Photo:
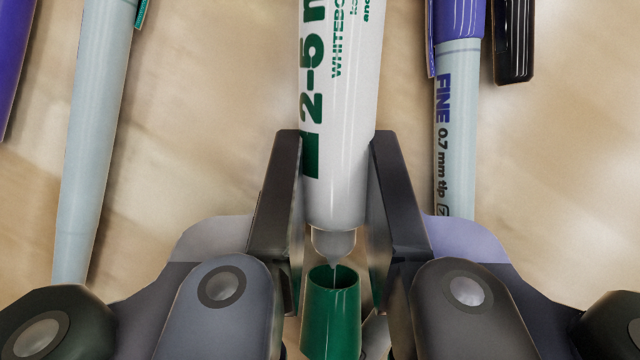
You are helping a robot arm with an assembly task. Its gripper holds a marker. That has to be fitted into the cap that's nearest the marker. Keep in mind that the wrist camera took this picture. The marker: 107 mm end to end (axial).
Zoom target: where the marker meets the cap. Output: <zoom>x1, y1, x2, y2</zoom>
<zoom>220, 160, 420, 360</zoom>
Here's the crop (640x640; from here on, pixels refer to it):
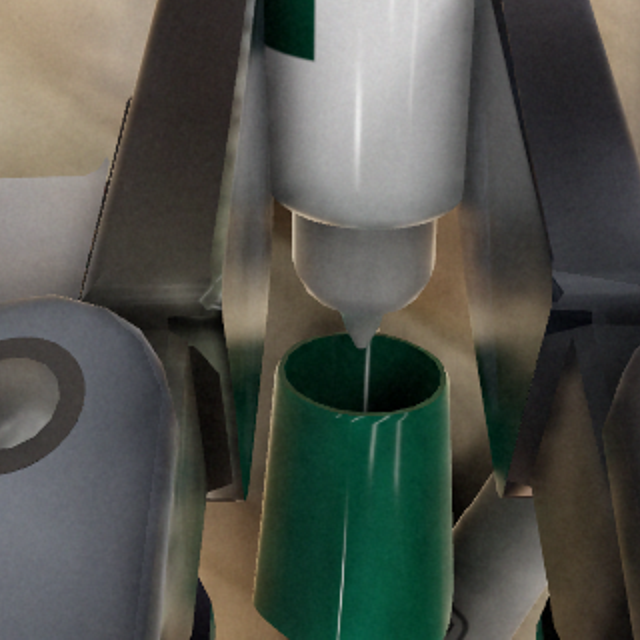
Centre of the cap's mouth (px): [362, 370]
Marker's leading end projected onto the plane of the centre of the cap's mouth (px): [358, 383]

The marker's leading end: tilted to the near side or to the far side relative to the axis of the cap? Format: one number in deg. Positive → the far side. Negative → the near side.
8

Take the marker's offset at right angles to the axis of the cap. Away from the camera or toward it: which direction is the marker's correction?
Away from the camera.

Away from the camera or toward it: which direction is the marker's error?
Toward the camera.
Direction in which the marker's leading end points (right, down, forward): [-0.03, 0.94, 0.33]
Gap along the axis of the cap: 3.7 mm
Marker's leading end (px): [360, 344]
